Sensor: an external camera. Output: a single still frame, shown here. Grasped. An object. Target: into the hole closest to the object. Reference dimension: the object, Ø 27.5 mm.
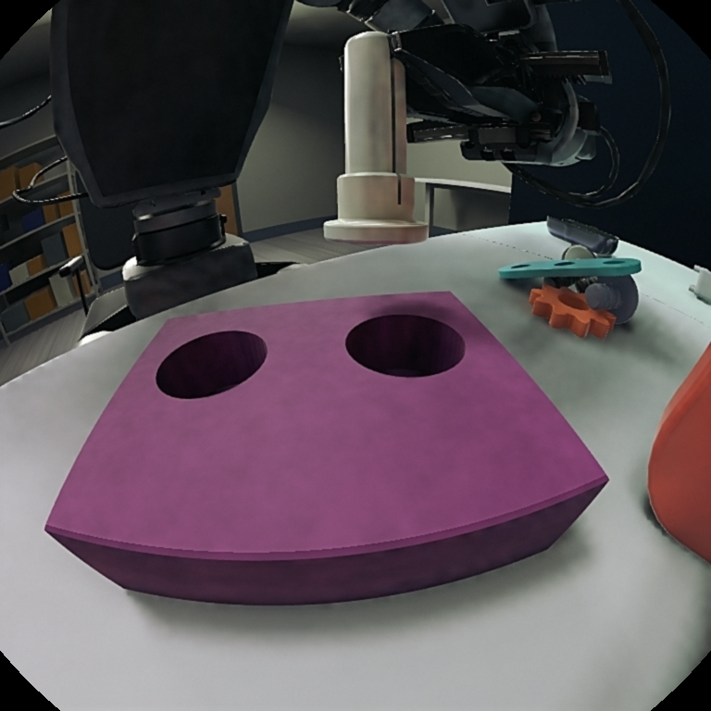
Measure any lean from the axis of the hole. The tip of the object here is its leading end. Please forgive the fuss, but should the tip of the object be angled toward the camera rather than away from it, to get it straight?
No
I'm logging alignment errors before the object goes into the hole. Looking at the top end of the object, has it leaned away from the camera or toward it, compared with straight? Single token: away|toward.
away
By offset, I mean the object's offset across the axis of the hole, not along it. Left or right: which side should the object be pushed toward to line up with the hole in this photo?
right
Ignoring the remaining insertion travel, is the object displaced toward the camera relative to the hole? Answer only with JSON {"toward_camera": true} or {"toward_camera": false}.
{"toward_camera": false}
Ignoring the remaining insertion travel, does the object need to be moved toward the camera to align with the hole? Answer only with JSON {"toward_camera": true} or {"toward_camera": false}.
{"toward_camera": true}
